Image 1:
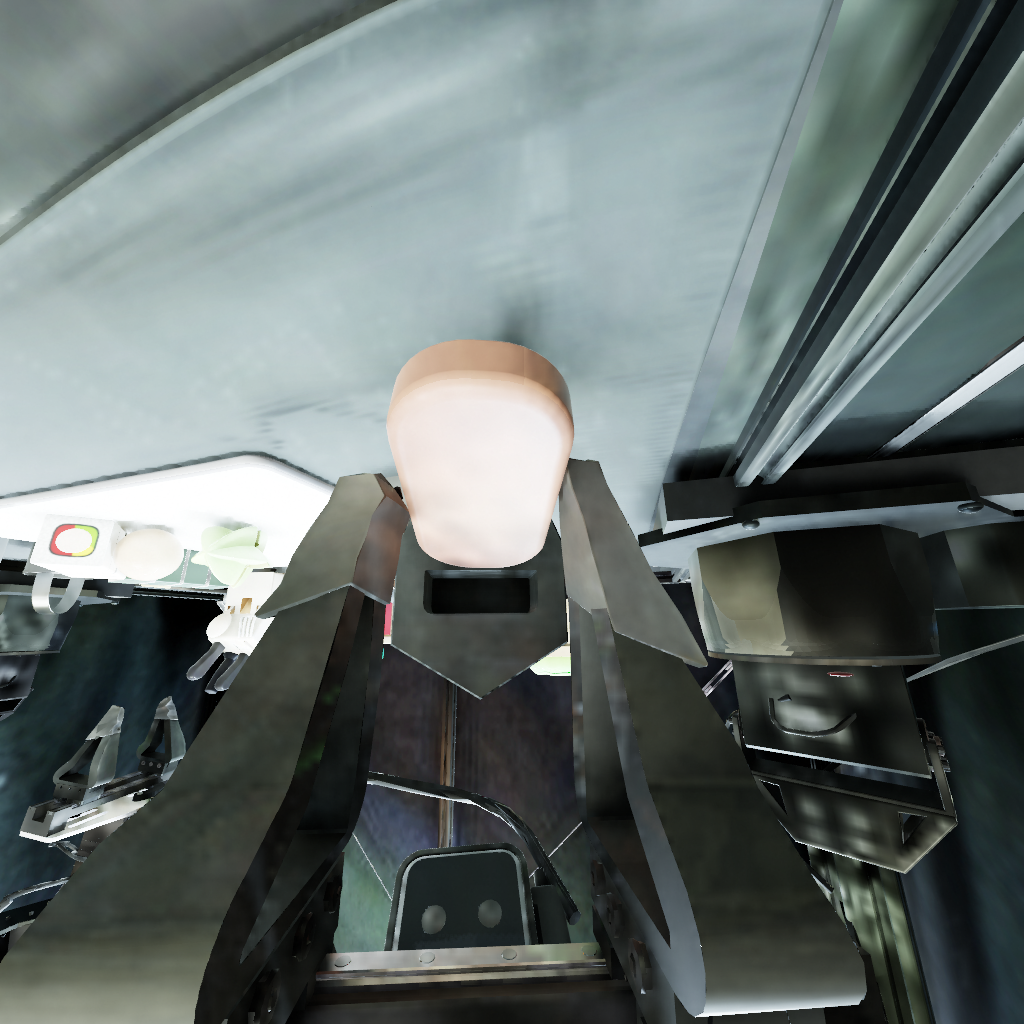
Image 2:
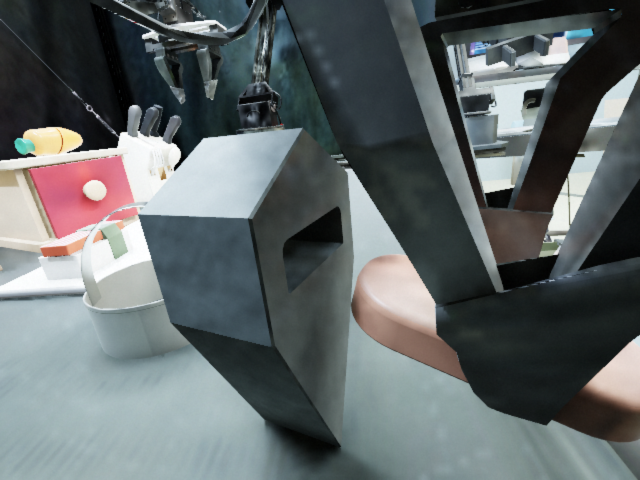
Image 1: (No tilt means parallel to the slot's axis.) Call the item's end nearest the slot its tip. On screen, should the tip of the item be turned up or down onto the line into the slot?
up

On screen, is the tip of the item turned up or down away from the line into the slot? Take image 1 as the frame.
down

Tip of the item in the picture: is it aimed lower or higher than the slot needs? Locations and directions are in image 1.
lower

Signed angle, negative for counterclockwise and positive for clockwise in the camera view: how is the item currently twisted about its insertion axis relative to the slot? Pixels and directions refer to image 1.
1.6°

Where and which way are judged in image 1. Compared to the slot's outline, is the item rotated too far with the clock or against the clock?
with

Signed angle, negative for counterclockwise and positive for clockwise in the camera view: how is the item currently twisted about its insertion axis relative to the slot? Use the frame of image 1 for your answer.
1.6°

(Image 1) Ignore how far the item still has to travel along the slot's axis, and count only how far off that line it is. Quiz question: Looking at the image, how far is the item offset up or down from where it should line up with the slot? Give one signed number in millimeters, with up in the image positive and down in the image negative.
+10 mm

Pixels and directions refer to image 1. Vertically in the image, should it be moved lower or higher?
Lower

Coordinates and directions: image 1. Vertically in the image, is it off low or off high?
High
